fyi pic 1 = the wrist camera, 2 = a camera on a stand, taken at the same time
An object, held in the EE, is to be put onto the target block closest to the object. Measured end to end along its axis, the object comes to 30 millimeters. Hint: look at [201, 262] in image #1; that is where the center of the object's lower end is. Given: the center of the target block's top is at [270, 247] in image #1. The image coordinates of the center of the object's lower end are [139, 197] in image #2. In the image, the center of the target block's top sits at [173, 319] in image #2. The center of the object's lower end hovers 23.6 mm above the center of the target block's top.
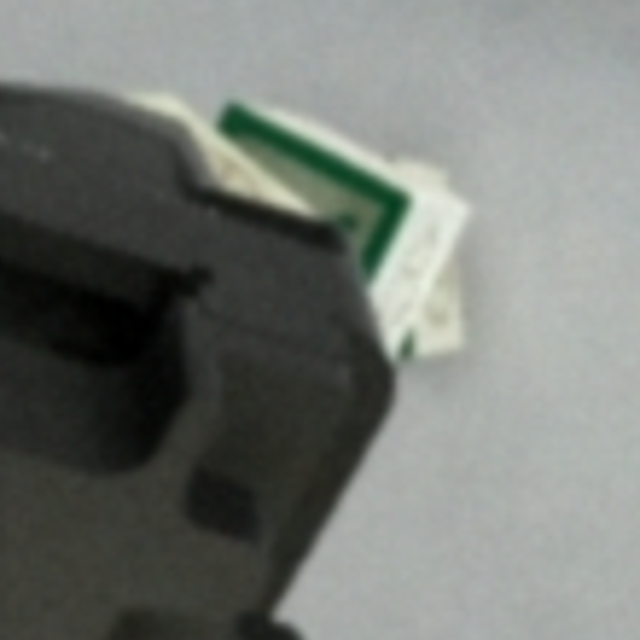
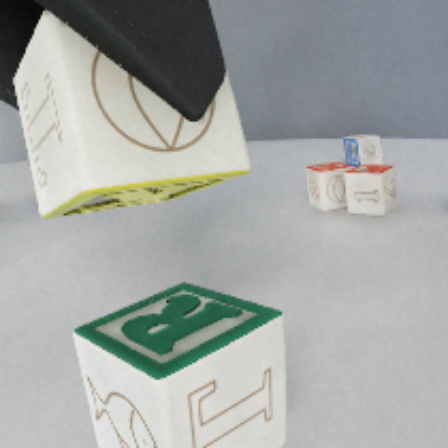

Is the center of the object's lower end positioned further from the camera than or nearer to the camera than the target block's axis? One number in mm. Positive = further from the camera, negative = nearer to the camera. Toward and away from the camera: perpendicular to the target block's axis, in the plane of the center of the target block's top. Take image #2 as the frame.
+1

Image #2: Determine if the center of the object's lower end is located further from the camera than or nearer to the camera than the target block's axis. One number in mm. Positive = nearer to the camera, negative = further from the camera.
-1

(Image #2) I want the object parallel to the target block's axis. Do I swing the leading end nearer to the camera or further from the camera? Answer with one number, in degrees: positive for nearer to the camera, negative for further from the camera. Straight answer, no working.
-16

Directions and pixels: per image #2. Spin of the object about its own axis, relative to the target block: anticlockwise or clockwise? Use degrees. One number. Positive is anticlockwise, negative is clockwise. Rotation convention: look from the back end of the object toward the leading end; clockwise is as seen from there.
-8

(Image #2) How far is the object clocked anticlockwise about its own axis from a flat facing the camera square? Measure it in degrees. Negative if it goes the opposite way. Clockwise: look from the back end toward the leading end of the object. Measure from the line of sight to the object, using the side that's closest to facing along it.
+25

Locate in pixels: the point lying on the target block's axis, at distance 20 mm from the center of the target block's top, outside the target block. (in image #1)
[212, 244]

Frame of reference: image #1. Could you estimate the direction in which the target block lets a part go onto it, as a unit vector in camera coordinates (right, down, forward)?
[0.50, 0.12, 0.86]

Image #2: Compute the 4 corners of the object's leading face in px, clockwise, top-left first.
[39, 221], [85, 194], [255, 172], [174, 200]

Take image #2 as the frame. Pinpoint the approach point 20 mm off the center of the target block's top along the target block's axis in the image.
[155, 216]

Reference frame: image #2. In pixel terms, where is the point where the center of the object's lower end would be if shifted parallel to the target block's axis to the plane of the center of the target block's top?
[162, 319]

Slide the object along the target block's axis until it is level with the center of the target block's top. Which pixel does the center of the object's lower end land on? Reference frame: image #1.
[271, 264]

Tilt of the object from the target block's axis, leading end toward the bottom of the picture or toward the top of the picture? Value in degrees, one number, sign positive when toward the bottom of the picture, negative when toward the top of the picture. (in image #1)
-8
